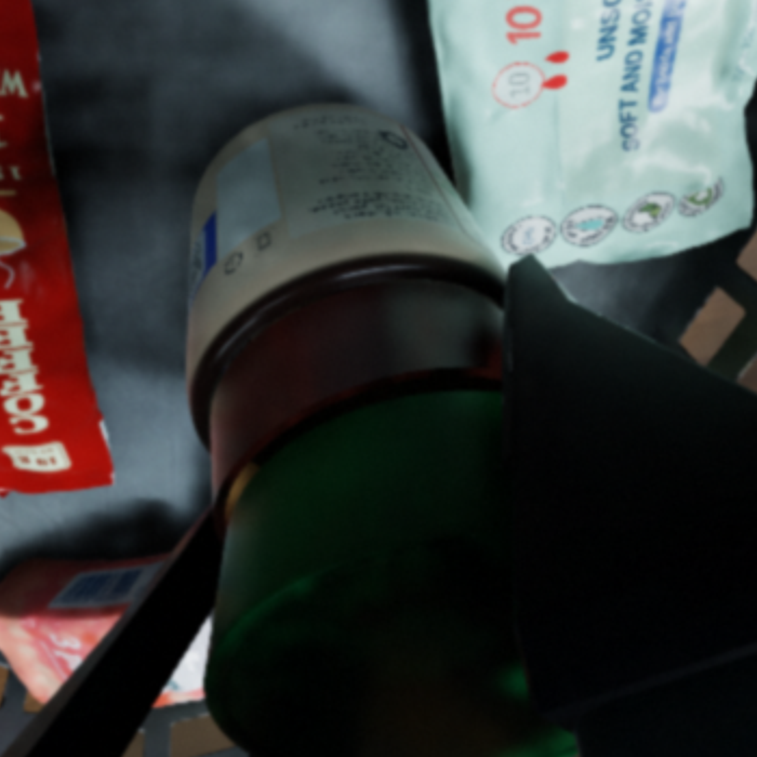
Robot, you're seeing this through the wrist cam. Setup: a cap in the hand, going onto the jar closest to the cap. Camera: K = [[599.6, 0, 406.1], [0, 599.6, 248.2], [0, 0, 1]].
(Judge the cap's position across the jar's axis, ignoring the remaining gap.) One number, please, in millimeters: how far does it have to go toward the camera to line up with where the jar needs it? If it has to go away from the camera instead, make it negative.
+5.1 mm
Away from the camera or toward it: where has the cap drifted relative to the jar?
Away from it
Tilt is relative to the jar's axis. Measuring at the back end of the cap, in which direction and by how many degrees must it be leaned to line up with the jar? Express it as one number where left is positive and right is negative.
-9°
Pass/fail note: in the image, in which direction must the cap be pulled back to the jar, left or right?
Left
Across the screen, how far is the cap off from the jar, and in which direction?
3.8 mm to the right
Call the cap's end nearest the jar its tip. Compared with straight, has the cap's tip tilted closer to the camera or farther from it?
Farther from the camera.
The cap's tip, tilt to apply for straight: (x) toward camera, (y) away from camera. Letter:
x
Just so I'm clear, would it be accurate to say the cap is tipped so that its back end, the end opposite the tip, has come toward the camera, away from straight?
Yes
